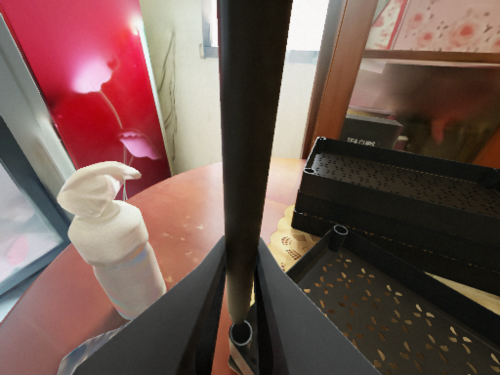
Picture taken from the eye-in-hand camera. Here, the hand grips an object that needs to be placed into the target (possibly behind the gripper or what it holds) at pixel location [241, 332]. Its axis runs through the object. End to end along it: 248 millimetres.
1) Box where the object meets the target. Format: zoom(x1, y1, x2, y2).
zoom(190, 260, 290, 360)
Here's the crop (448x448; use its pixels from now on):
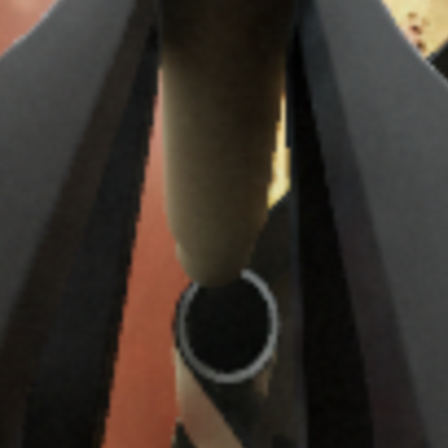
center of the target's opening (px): (228, 322)
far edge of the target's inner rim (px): (231, 276)
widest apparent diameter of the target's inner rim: 94 px
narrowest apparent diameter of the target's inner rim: 81 px
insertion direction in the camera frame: [-0.06, 0.84, 0.54]
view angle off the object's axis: 19°
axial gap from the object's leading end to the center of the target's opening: 6 mm
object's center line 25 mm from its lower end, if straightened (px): (219, 169)
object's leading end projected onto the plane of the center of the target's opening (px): (213, 260)

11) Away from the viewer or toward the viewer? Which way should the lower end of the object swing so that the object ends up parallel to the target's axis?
toward

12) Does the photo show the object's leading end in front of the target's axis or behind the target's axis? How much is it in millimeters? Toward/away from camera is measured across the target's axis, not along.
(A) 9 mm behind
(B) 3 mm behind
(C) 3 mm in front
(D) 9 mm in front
A

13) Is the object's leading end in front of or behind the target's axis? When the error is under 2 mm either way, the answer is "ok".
behind

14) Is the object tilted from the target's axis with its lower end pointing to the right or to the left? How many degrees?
0°
